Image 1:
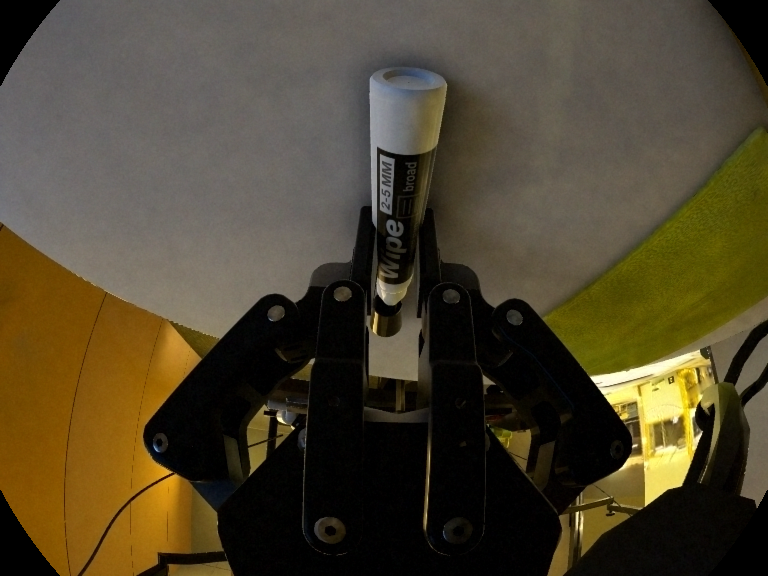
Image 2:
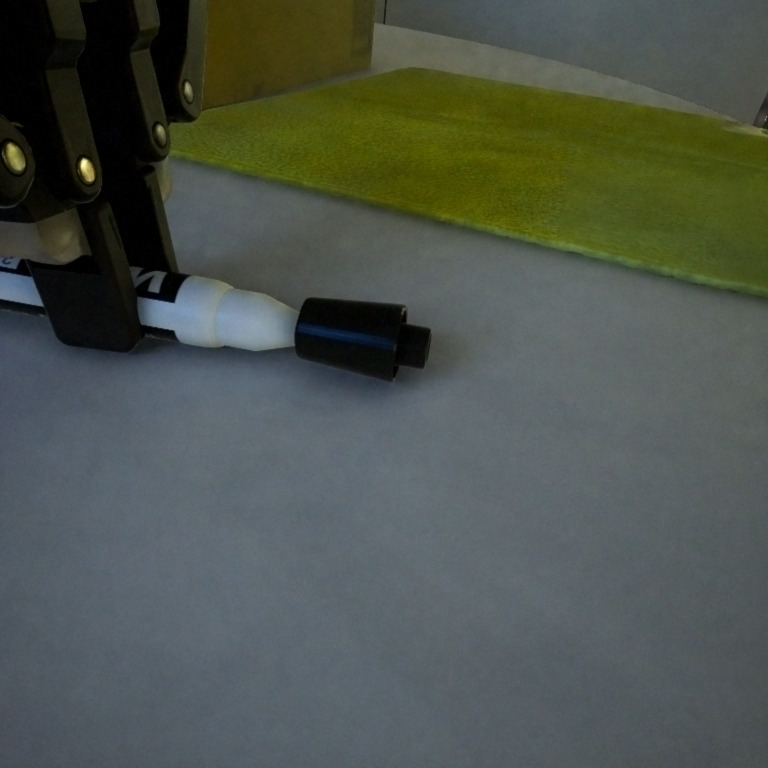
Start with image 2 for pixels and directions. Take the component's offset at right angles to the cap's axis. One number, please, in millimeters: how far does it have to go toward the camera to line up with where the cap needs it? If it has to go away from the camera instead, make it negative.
+2 mm

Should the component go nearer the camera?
Yes

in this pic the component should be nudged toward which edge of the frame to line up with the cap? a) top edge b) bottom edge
a

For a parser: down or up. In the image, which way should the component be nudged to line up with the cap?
up
